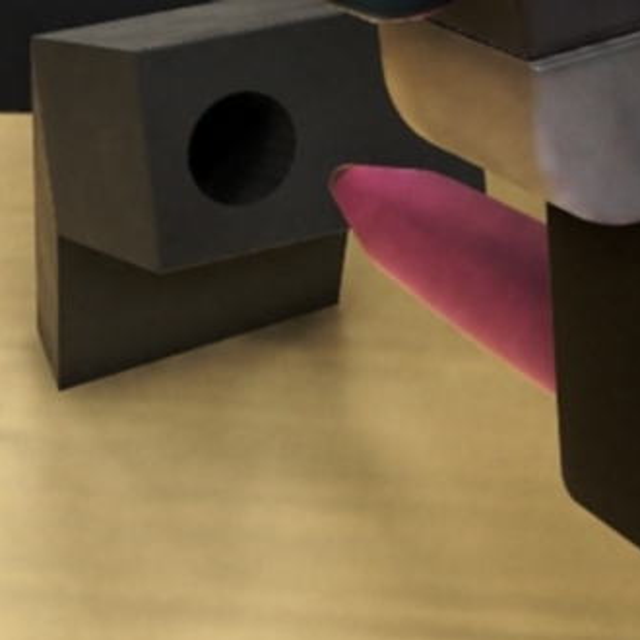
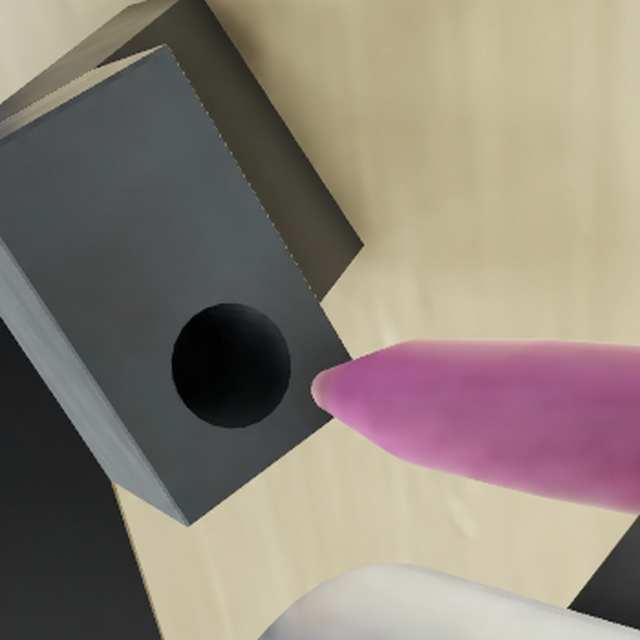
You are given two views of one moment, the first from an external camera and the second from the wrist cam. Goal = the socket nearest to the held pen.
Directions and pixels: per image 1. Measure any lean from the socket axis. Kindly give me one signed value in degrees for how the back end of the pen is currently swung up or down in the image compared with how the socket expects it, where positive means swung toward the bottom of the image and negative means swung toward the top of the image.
+10°
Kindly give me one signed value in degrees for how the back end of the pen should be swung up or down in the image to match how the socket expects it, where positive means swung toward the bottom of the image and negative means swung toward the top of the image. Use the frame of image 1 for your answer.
-10°
